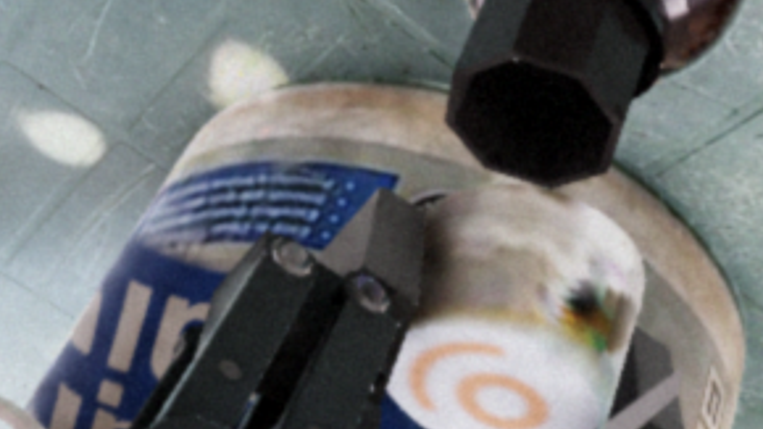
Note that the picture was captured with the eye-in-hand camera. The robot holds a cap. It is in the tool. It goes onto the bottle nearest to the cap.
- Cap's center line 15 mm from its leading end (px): [500, 356]
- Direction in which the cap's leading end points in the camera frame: [0.26, -0.78, 0.57]
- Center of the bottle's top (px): [531, 123]
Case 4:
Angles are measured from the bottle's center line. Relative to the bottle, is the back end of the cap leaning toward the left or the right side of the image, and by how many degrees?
Toward the right side, 2 degrees
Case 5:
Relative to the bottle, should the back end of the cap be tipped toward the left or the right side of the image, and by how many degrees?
Toward the left side, 2 degrees
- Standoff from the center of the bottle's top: 23 mm
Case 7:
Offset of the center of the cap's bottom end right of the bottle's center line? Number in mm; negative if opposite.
6
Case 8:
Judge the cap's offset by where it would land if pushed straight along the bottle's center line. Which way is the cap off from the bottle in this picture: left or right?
right
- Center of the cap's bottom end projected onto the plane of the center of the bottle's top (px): [570, 143]
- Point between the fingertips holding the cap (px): [492, 313]
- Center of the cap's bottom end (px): [527, 266]
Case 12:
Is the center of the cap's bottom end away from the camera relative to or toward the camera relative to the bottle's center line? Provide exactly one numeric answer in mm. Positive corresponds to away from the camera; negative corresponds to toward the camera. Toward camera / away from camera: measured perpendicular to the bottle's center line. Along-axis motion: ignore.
1
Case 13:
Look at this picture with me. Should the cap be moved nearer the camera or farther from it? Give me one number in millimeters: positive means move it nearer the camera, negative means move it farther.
+1 mm
